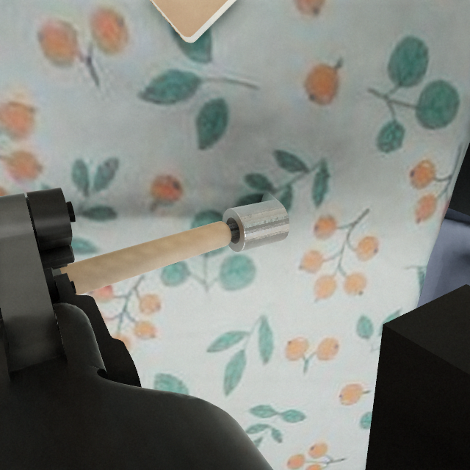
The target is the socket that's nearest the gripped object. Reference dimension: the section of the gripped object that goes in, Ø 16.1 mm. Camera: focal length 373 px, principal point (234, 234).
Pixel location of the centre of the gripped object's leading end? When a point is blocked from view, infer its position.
(227, 232)

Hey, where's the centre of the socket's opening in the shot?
(232, 230)

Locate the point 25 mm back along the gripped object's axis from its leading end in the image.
(194, 242)

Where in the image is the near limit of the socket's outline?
(239, 229)

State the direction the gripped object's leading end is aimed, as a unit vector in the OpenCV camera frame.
[0.78, -0.25, 0.57]

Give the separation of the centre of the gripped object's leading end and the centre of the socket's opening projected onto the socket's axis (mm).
2.1

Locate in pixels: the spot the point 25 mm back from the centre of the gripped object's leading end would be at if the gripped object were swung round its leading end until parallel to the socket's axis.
(191, 240)

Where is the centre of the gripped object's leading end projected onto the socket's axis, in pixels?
(230, 231)

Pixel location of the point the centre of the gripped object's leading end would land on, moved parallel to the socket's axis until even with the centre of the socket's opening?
(230, 231)

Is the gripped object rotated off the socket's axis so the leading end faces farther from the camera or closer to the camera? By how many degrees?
6° farther

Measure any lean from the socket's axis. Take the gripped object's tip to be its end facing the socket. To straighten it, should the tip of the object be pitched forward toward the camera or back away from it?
The tip should be pitched forward toward the camera.

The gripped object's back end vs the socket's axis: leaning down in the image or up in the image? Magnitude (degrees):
3° down

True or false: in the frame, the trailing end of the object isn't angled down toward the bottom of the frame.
False

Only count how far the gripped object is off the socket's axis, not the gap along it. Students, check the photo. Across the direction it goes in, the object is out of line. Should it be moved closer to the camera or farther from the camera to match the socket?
Closer

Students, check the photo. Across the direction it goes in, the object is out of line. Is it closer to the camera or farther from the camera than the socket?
Farther
